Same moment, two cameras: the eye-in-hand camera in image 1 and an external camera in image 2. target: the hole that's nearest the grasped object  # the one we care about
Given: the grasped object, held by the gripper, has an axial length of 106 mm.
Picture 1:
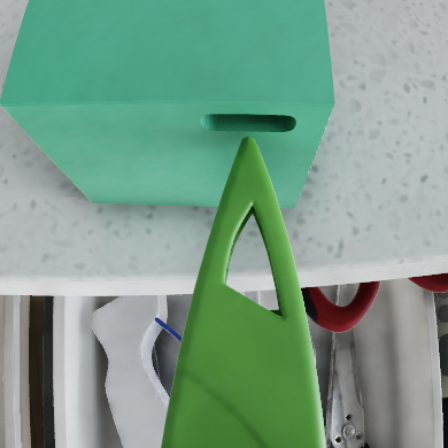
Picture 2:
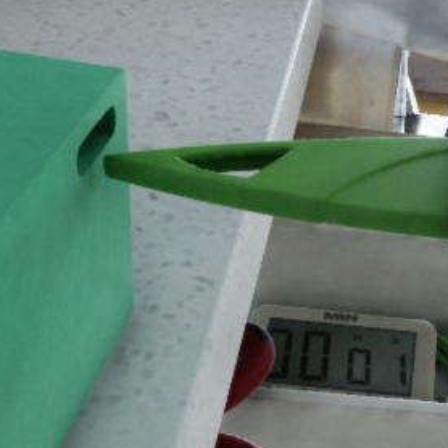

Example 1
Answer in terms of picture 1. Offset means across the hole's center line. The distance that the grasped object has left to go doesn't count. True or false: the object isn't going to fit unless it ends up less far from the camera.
True
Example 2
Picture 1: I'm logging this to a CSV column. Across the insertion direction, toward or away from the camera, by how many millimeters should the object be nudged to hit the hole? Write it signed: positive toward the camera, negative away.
5.0
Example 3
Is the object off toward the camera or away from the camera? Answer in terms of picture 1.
away from the camera
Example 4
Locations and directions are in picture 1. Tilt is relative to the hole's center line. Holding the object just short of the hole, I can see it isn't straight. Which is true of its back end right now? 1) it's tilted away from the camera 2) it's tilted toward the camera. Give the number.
2
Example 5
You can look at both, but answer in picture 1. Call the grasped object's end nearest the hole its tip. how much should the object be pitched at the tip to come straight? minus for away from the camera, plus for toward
+6.2°
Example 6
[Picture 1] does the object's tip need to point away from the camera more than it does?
no
